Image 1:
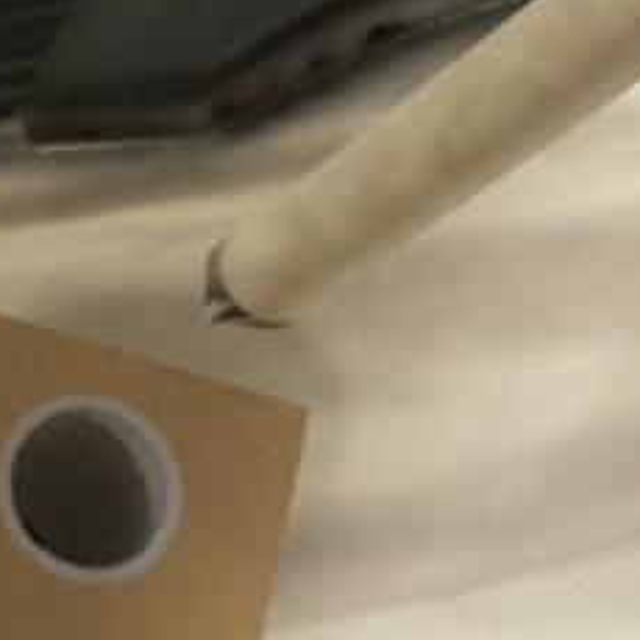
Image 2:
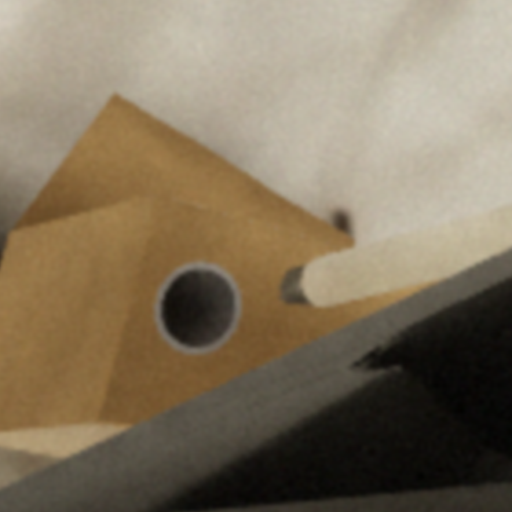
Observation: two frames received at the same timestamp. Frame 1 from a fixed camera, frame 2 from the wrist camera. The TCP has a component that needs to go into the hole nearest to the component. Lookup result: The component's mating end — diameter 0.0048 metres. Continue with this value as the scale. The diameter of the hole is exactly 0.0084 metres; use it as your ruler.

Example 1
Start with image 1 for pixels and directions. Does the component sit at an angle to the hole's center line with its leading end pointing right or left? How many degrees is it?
left, 3 degrees

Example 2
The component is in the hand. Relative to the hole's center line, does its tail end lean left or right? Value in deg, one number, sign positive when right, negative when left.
+3

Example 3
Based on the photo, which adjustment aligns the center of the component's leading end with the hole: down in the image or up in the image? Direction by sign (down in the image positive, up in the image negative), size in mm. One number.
+3

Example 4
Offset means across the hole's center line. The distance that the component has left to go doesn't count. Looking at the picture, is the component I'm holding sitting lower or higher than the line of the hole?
higher
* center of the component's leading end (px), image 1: [216, 310]
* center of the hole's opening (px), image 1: [89, 488]
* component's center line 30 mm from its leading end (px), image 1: [485, 116]
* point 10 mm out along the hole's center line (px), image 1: [146, 444]
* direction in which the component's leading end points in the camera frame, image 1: [-0.21, 0.28, 0.94]
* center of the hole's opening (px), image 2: [199, 307]
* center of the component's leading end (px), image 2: [284, 292]
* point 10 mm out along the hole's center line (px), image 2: [248, 299]
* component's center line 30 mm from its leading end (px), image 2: [468, 243]
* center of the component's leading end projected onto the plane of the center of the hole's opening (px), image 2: [169, 312]
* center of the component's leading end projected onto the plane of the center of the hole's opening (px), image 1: [81, 423]
